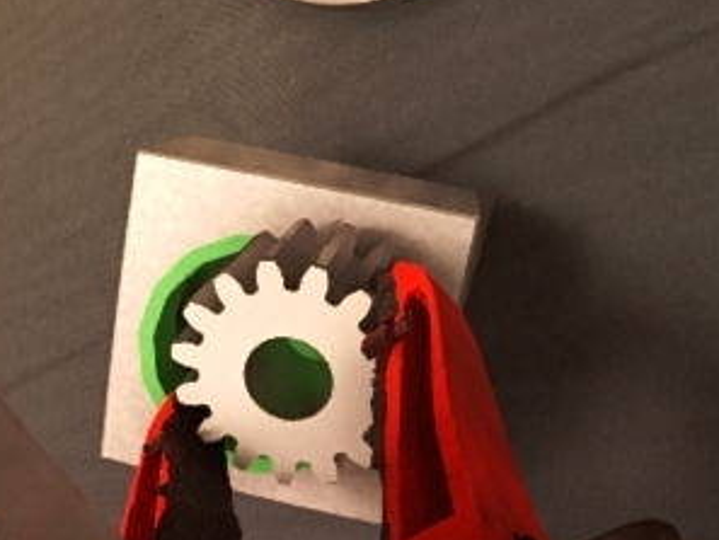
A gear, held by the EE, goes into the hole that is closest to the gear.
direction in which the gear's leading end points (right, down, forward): [0.22, -0.32, 0.92]
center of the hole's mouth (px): [257, 358]
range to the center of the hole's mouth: 18.6 cm
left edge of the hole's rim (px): [152, 353]
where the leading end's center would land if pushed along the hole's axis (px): [323, 319]
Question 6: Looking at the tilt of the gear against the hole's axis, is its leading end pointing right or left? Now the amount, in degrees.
right, 4°
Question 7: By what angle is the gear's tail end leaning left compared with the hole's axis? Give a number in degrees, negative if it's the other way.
4
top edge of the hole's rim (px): [255, 250]
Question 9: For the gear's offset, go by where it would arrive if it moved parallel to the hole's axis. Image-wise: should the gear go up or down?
Down
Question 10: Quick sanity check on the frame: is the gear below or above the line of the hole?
Above
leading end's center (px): [320, 324]
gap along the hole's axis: 3.1 mm
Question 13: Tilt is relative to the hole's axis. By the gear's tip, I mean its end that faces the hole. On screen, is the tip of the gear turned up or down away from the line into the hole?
up
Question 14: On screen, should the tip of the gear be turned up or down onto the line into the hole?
down
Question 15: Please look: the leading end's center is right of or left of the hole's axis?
right
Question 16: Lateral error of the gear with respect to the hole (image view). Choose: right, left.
Right
